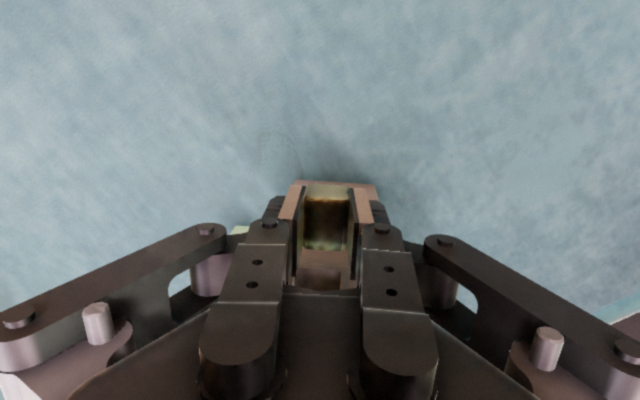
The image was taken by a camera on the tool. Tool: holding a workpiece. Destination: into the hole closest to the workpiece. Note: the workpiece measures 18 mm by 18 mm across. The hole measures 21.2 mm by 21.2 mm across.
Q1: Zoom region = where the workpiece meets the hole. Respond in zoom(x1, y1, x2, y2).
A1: zoom(250, 170, 400, 320)
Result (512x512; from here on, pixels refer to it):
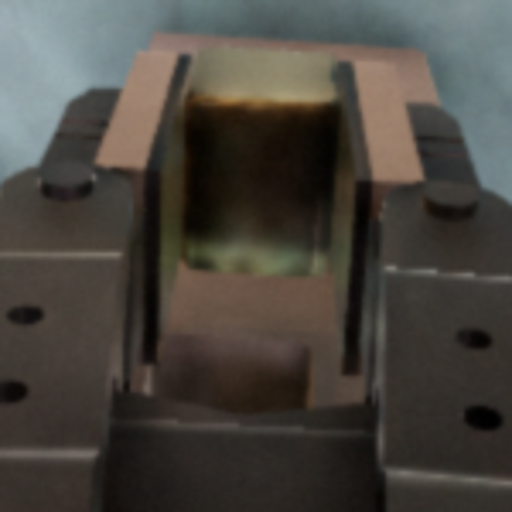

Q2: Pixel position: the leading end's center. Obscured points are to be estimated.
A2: [256, 241]

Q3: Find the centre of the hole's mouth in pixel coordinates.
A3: [229, 381]

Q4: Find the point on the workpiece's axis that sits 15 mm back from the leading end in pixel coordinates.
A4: [262, 133]

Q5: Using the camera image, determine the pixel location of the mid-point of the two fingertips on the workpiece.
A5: [260, 153]

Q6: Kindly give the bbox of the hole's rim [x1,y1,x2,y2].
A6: [137, 332, 315, 438]

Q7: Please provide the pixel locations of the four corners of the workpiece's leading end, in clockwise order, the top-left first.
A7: [191, 205], [326, 213], [328, 282], [178, 272]

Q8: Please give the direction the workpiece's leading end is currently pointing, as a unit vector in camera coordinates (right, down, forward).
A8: [-0.04, 0.92, 0.38]

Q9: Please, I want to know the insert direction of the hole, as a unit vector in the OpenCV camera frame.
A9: [-0.06, 0.93, 0.36]

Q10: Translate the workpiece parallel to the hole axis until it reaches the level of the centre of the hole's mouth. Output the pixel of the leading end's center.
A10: [247, 358]

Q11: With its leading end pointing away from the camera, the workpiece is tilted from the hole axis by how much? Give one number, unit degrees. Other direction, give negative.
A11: 1

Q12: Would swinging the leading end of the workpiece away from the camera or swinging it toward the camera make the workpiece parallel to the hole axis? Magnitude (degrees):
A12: 1° toward

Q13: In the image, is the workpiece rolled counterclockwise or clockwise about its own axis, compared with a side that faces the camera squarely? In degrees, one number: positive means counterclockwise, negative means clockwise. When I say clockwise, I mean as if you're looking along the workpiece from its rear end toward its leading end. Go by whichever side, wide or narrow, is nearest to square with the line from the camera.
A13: -1

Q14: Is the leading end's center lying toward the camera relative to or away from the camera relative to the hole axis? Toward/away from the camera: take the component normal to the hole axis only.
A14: away

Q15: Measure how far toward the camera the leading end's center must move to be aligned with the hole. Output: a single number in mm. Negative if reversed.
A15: 5.8

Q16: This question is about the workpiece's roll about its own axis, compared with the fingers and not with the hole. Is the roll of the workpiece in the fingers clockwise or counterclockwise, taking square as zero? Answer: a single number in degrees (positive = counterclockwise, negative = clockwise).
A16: -1

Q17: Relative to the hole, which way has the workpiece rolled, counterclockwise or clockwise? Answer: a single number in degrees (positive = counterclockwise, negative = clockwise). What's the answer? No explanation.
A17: -1
